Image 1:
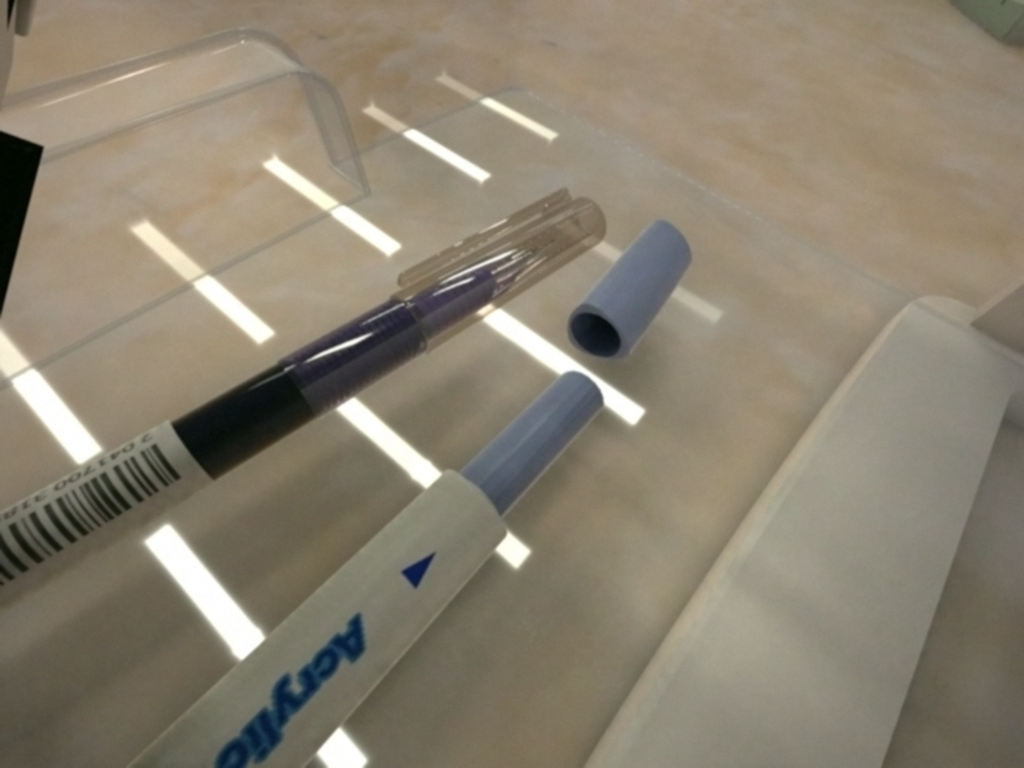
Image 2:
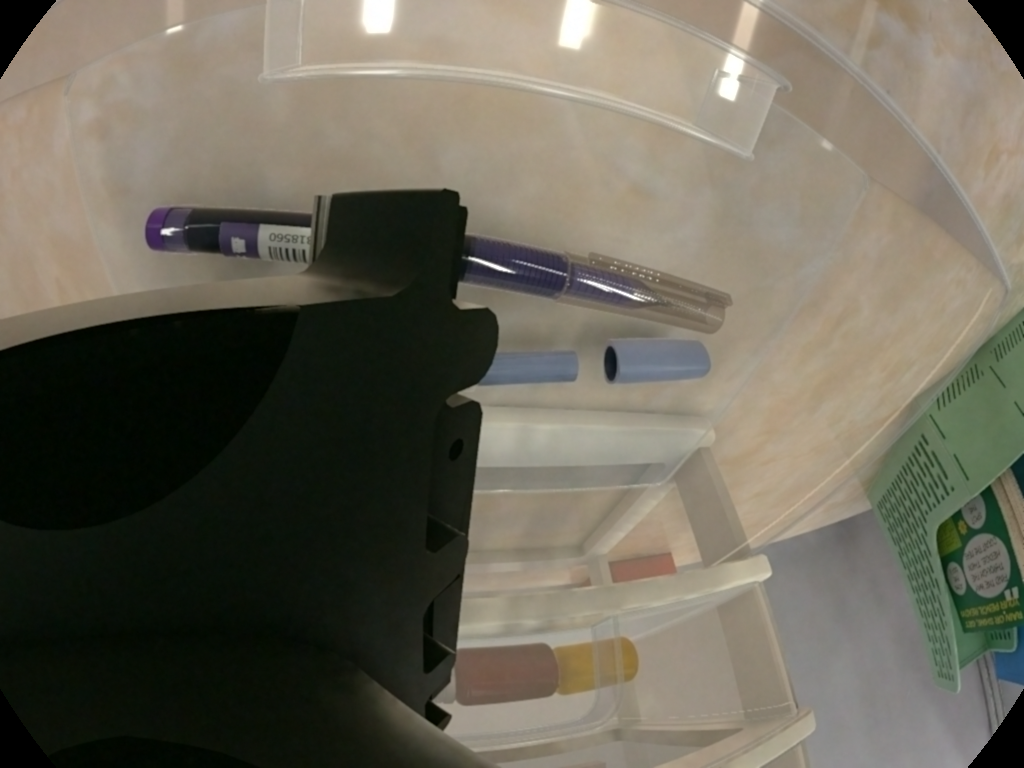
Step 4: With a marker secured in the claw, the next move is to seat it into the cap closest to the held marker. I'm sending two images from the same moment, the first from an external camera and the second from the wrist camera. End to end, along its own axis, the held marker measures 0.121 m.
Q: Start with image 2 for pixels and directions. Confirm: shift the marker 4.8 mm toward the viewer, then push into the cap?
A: Not yet. Swing the marker's rear end 7.3 deg away from the viewer, pivoting on its leading end. Then make that move, and slide it straight in.
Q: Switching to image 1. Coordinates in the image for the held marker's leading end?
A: (581,392)
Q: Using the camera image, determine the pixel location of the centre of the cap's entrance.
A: (595,335)
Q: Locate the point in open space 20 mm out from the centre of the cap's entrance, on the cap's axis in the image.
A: (534,412)
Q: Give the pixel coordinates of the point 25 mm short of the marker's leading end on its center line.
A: (485,490)
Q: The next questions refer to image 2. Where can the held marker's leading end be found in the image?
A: (572,365)
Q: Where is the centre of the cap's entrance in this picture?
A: (610,363)
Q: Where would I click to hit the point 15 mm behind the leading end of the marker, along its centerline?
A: (521,367)
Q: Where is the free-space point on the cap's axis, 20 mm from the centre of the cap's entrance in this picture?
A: (539,366)
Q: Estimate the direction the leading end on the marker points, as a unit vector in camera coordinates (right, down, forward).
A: [0.97, -0.04, 0.25]
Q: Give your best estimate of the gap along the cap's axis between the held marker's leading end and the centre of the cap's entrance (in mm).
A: 9.8
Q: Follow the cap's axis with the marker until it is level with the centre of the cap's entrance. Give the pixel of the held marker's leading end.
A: (604,364)
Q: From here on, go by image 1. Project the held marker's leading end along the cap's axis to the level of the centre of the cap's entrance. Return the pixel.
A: (608,356)
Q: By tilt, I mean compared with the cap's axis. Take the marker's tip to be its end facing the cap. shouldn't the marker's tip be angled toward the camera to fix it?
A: yes
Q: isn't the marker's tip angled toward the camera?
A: no
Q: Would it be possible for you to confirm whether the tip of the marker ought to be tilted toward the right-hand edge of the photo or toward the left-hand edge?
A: It ought to be tilted toward the left-hand edge.
